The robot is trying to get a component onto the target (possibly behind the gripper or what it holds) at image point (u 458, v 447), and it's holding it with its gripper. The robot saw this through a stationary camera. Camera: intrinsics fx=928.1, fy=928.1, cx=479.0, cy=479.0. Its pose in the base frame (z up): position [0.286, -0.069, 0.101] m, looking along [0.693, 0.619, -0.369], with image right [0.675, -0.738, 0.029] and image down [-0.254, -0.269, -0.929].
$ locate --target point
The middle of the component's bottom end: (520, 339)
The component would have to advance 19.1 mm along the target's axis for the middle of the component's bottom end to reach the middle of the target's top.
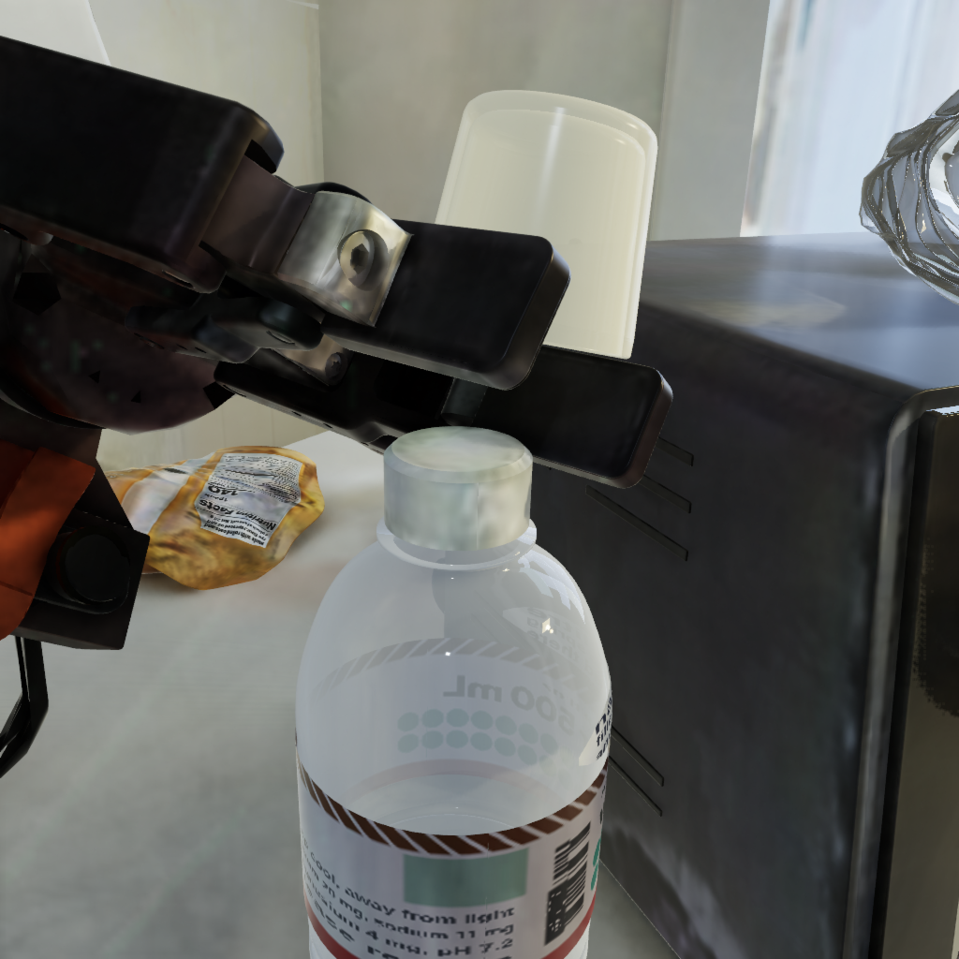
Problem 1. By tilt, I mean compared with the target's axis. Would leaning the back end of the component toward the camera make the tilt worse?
No
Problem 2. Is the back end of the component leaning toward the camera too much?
No
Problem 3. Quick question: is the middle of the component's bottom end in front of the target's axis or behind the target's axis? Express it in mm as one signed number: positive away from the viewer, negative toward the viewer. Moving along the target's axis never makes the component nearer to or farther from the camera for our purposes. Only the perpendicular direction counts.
4.5
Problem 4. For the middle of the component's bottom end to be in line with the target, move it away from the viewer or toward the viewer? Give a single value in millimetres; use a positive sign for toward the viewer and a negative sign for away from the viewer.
4.5
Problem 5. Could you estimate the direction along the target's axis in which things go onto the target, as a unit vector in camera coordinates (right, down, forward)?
[-0.03, 0.93, 0.37]
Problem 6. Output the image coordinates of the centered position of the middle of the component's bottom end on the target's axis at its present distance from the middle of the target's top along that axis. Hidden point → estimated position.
(460, 343)
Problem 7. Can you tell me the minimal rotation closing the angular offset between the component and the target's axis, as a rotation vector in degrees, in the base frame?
[2, -15, 0]
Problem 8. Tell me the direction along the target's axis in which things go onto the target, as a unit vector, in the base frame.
[0.00, 0.00, -1.00]
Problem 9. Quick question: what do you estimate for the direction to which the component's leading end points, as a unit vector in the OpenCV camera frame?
[-0.18, 0.97, 0.16]
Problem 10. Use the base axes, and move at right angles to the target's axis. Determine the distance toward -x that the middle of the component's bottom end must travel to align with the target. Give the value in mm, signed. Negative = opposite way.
10.3
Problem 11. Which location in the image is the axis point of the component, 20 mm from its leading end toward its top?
(542, 225)
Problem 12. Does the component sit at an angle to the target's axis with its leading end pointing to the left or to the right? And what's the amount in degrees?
9 degrees left
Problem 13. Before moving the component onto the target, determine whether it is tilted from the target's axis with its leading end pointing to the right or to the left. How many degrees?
9 degrees left
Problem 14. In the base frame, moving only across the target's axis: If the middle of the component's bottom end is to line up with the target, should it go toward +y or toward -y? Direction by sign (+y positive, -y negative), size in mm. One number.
4.9
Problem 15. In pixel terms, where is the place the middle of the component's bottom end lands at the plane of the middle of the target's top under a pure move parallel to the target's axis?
(515, 441)
